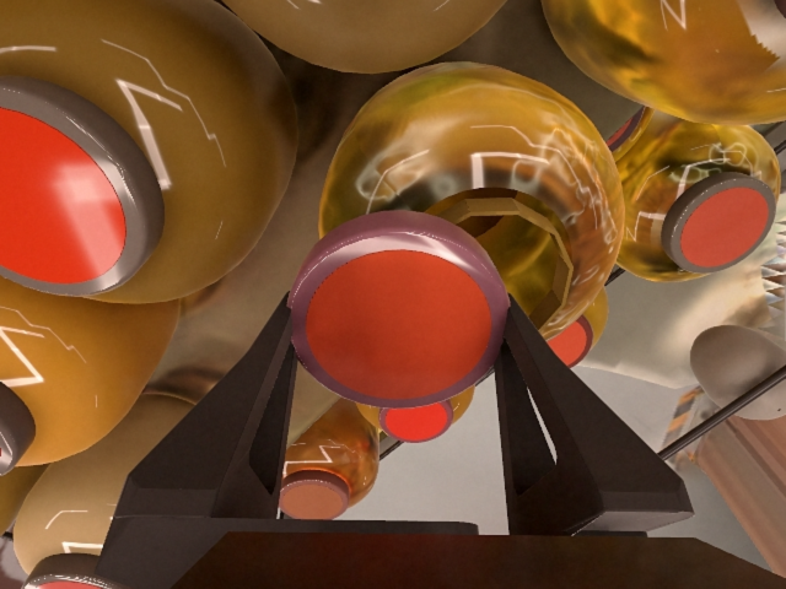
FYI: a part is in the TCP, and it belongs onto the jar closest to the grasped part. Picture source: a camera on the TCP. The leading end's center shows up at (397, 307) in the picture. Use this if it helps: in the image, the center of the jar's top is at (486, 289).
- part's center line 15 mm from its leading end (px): (398, 332)
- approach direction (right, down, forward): [-0.02, -0.54, 0.84]
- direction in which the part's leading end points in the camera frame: [-0.02, -0.53, 0.85]
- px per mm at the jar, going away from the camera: 2.3
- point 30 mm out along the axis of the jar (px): (505, 341)
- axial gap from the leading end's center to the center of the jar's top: 7.7 mm
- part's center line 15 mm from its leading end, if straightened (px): (399, 333)
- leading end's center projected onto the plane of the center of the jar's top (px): (397, 295)

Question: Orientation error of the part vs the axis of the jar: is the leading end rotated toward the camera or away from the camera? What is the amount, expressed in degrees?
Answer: away, 1°

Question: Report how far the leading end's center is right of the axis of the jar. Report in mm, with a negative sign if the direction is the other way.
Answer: -32.1

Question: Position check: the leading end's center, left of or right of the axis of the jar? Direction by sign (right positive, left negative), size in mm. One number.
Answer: -32.1
